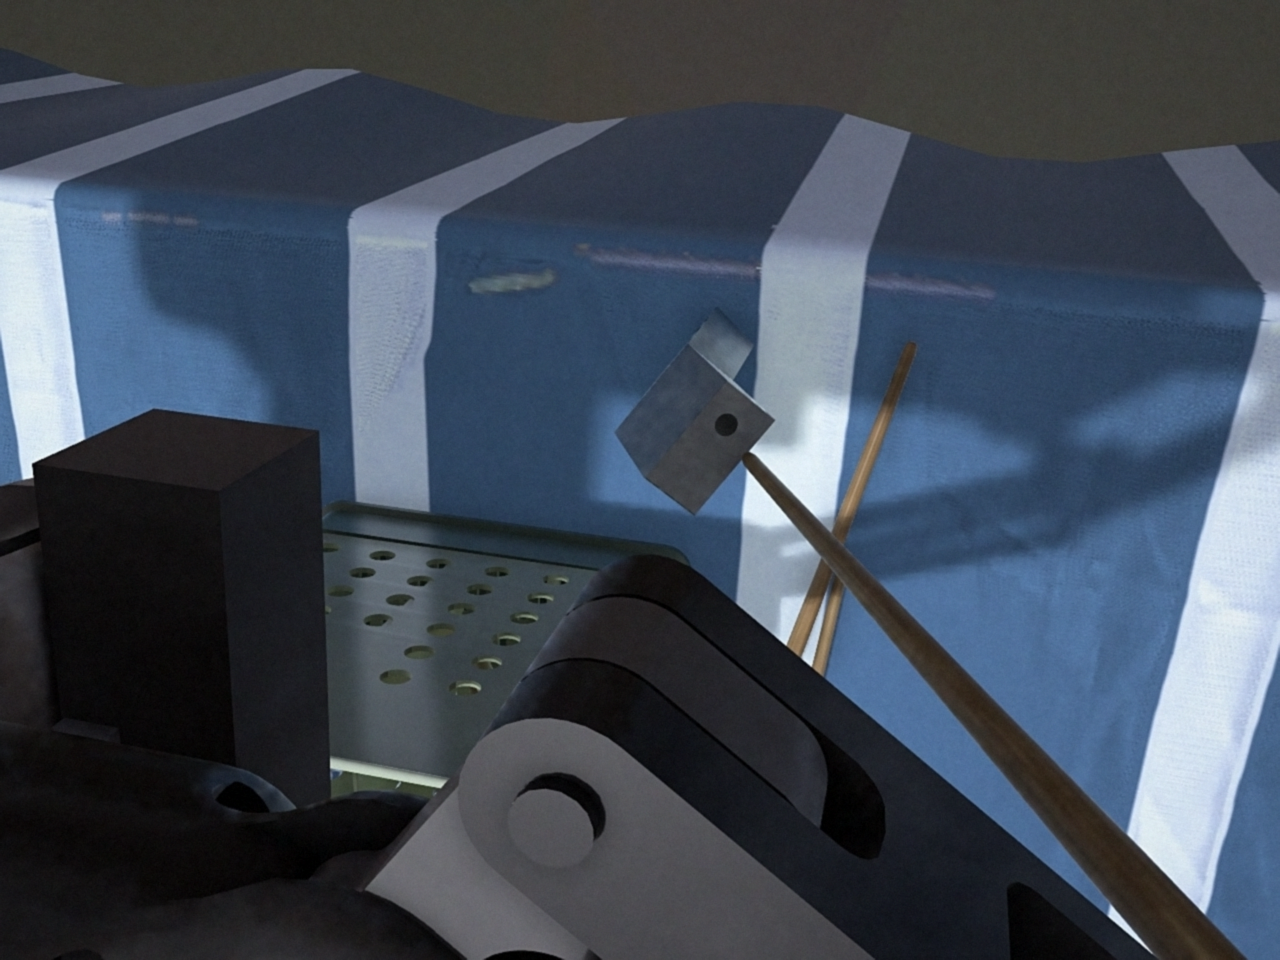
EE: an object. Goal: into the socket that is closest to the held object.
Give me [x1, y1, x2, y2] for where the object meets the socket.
[700, 390, 840, 530]
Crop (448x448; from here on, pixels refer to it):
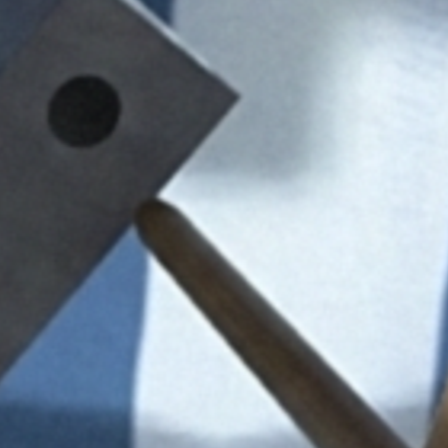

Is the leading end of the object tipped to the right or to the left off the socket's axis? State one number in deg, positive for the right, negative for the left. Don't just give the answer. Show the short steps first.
Leading end at (149, 213)
30 mm back along its center line: (274, 352)
If it were straight, that would be at (275, 350)
The difference has a component of 0.6 px to the left
At about 13.51 px/mm, that's 0.6 / 13.51 = 0.0 mm
Its tail end leans asin(0.0 / 30) = 0° that way
=> 0

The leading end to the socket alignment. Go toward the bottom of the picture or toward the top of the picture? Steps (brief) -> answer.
Leading end at (149, 213), socket at (84, 111)
Gap along the axis ≈ 1.5 mm
Pushed straight in, it lands at (143, 207)
Its miss has a component of 100.3 px toward the bottom of the picture
Scale that way ≈ 12.27 px/mm
Offset = 100.3 / 12.27 = 8.2 mm
=> Up

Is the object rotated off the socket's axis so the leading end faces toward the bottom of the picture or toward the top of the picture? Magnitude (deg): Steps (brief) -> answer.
Leading end at (149, 213)
30 mm back along its center line: (274, 352)
If it were straight, that would be at (275, 350)
The difference has a component of 2.4 px toward the bottom of the picture
At about 13.21 px/mm, that's 2.4 / 13.21 = 0.2 mm
Its tail end leans asin(0.2 / 30) = 0° that way
=> 0°

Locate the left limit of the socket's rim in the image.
(47, 114)

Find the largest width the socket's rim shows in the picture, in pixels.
77

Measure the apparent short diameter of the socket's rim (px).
70

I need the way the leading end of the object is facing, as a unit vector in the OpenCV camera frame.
[-0.22, -0.34, 0.91]

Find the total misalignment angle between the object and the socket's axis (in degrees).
0
